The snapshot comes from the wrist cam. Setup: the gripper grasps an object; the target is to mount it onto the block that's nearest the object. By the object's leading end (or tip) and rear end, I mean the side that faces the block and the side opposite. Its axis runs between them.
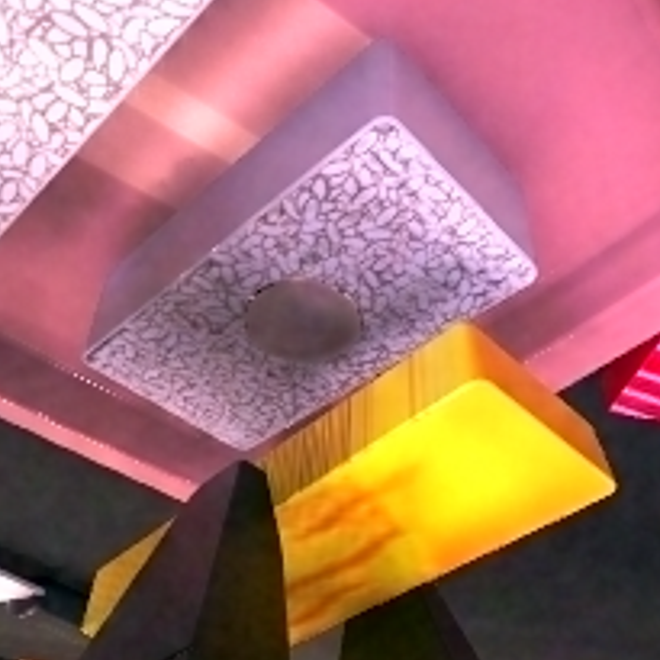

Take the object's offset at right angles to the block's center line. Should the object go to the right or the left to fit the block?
It should go to the left.
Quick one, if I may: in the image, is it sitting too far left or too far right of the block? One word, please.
right
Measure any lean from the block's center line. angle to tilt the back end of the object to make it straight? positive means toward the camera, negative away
-5°
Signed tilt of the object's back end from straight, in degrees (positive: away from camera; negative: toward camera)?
-5°
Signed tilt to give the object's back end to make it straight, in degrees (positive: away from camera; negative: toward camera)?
+5°
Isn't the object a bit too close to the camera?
No
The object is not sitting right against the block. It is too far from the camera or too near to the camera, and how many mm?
Too far from the camera, by 6 mm.
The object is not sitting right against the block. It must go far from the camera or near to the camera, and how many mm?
Near to the camera, by 6 mm.
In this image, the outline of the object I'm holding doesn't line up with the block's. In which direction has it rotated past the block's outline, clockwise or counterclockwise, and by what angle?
Counterclockwise, 3°.
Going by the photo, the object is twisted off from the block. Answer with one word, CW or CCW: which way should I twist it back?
CW
